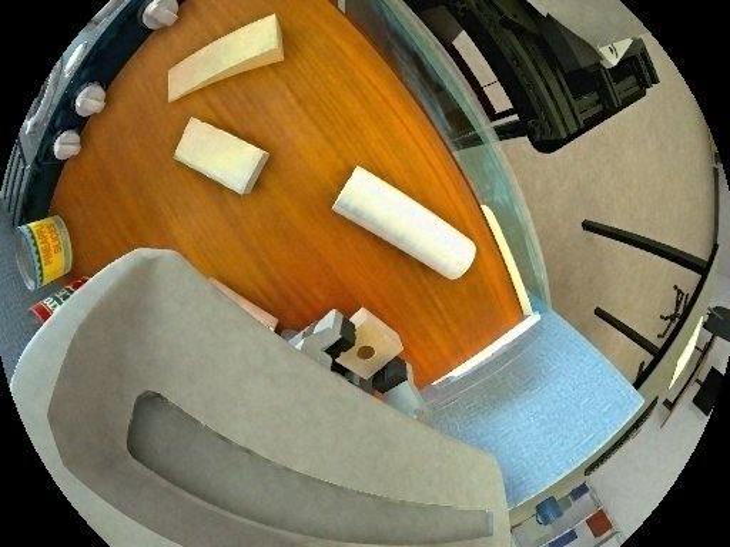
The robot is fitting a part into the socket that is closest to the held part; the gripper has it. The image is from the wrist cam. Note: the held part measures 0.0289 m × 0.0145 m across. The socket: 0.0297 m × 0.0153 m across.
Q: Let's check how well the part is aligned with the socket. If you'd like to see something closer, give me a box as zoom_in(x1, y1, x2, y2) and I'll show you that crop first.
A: zoom_in(290, 280, 440, 430)
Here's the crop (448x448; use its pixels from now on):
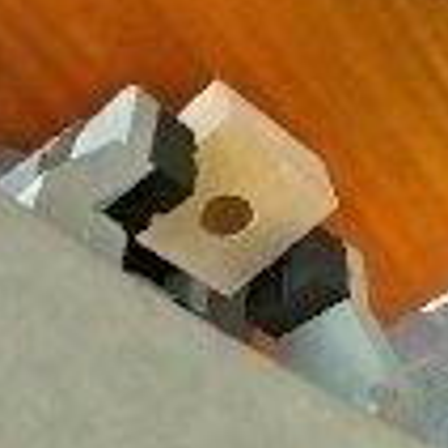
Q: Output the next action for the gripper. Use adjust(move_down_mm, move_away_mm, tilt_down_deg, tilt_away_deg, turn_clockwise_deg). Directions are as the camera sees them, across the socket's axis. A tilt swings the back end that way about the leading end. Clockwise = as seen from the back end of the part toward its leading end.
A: adjust(0.3, 2.2, 13, -17, 1)
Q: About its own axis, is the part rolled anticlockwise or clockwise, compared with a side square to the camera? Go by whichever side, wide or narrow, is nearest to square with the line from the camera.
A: Anticlockwise
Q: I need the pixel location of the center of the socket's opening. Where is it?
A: [156, 248]
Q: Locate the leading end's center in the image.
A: [170, 239]
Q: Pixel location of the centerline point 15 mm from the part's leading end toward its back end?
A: [224, 191]
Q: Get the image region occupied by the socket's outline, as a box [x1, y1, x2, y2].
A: [87, 179, 217, 314]
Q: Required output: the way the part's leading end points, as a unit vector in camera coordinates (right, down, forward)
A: [-0.68, 0.70, 0.20]
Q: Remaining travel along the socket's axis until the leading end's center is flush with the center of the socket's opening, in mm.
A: 6.9 mm
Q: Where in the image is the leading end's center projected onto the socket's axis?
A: [178, 237]
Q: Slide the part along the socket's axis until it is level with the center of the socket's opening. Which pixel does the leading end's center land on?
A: [149, 250]
